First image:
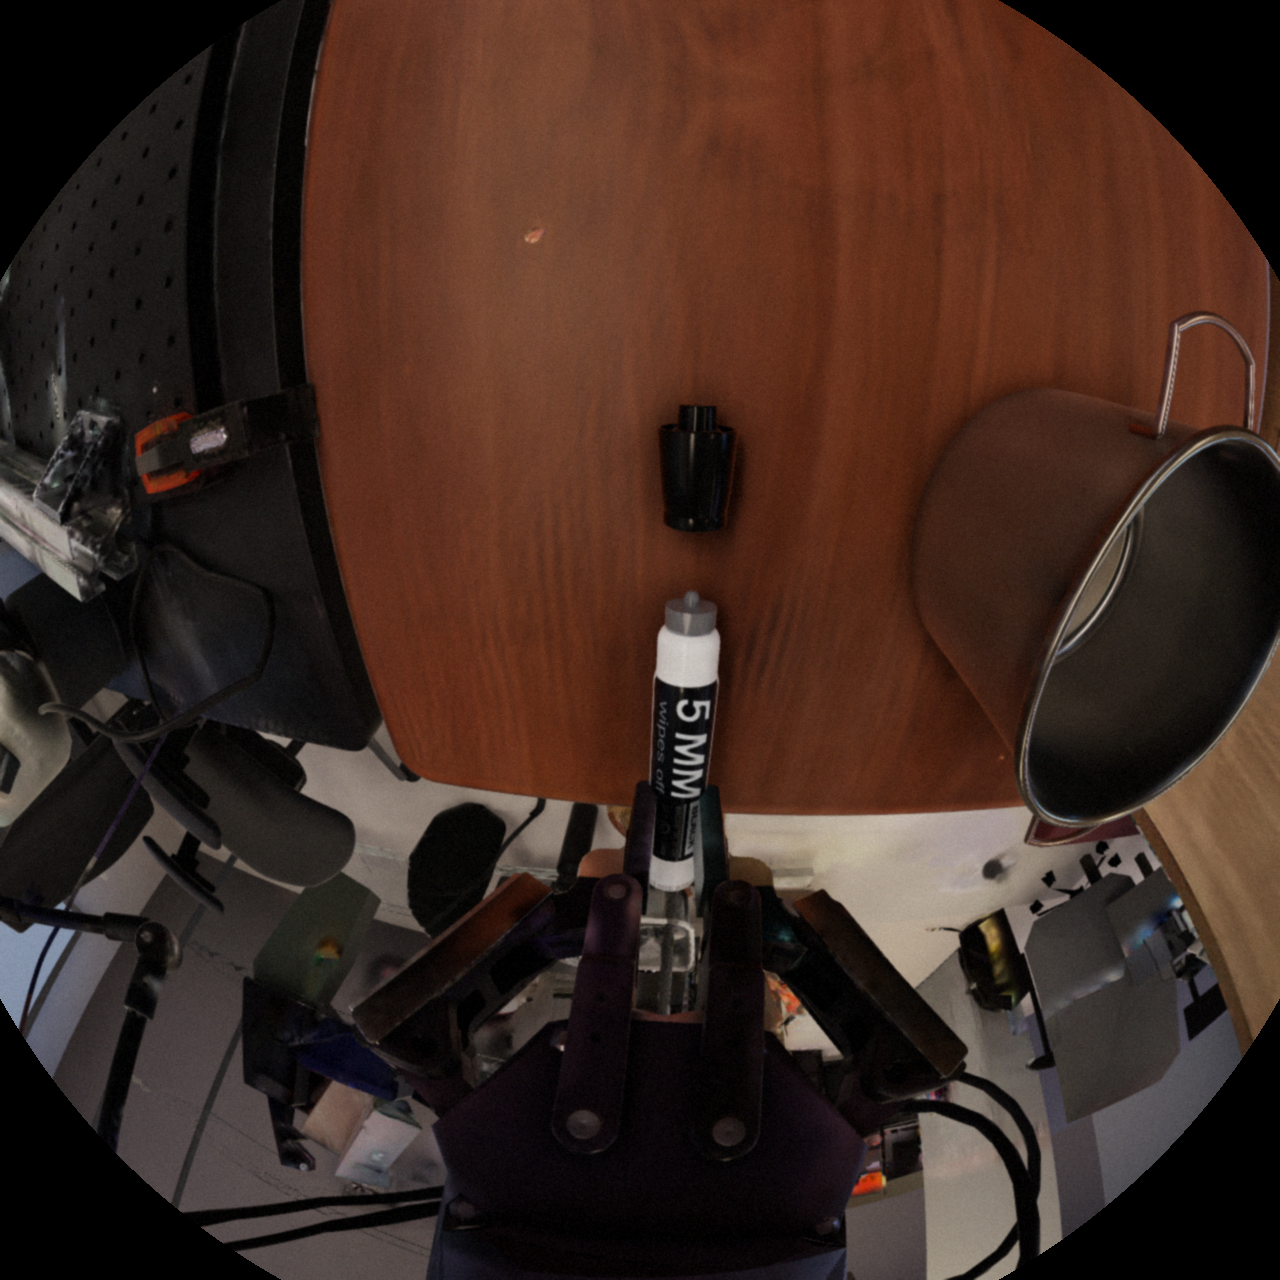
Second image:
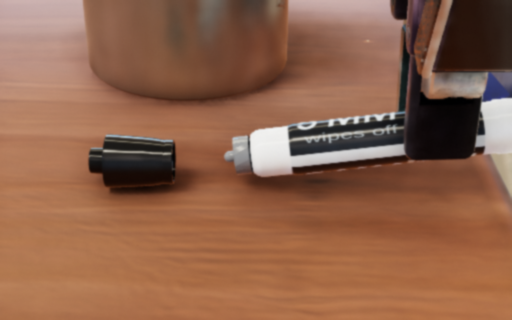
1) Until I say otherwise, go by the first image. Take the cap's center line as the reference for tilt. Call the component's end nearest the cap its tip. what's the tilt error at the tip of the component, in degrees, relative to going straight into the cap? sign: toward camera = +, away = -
-9°
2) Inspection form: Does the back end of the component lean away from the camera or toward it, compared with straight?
The back end leans 9° toward the camera.
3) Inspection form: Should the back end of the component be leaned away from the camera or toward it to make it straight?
The back end should be leaned 9° away from the camera.
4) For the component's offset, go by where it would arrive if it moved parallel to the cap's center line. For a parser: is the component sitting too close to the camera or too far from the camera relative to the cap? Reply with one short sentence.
It is too close to the camera.
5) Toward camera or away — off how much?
2.2 mm toward the camera.
